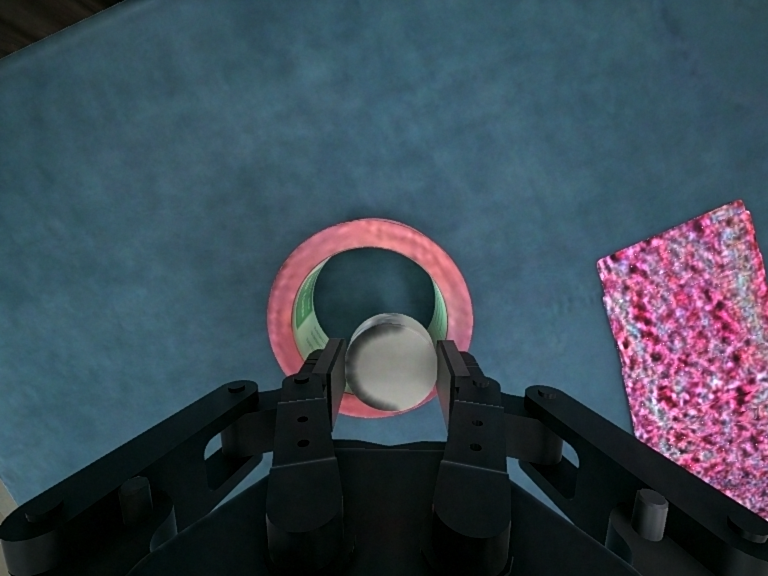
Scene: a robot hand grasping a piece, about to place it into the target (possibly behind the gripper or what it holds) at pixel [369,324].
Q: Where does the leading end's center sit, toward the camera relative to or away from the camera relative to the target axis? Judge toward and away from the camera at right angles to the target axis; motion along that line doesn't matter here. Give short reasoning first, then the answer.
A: Leading end at x=391, y=353, target at x=369, y=324
Gap along the axis ≈ 4.9 mm
Pushed straight in, it lands at x=391, y=349
Its miss has a component of 22.7 px away from the camera
Scale that way ≈ 1.96 px/mm
Offset = 22.7 / 1.96 = 11.6 mm
So: Away
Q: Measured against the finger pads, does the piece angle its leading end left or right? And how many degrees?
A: 0°
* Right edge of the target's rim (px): x=447, y=332
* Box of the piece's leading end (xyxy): [348, 312, 433, 393]
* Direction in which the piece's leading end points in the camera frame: [0.02, -0.19, 0.98]
